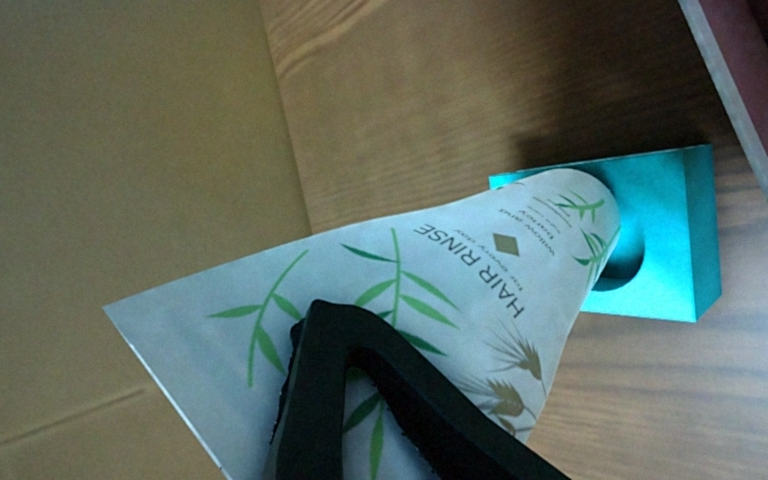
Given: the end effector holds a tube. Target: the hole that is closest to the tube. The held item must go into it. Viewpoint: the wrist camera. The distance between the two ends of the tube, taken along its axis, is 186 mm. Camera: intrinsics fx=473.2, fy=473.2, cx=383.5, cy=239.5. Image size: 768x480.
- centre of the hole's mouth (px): (586, 239)
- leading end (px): (563, 221)
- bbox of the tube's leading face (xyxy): [513, 168, 621, 271]
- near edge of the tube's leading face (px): (616, 198)
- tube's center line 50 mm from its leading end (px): (525, 249)
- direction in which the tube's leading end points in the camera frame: [0.59, -0.24, 0.77]
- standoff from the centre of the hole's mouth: 7.5 mm
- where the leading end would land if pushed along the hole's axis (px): (571, 218)
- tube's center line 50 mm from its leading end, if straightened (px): (502, 242)
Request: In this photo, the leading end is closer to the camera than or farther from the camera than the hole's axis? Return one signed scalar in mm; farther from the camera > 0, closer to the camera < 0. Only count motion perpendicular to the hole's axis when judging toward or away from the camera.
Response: 2.7
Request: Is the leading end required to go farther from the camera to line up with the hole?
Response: no
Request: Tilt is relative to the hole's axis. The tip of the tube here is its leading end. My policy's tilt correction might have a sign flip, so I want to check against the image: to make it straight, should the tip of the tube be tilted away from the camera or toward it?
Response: The tip should be tilted toward the camera.
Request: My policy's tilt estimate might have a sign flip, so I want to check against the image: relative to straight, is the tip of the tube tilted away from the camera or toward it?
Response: The tip is tilted away from the camera.
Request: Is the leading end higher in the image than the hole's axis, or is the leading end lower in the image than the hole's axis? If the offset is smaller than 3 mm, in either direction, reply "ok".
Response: higher
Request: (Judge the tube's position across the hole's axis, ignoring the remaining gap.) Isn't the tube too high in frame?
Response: Yes
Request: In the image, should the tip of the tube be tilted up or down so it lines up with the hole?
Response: down
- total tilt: 11 degrees
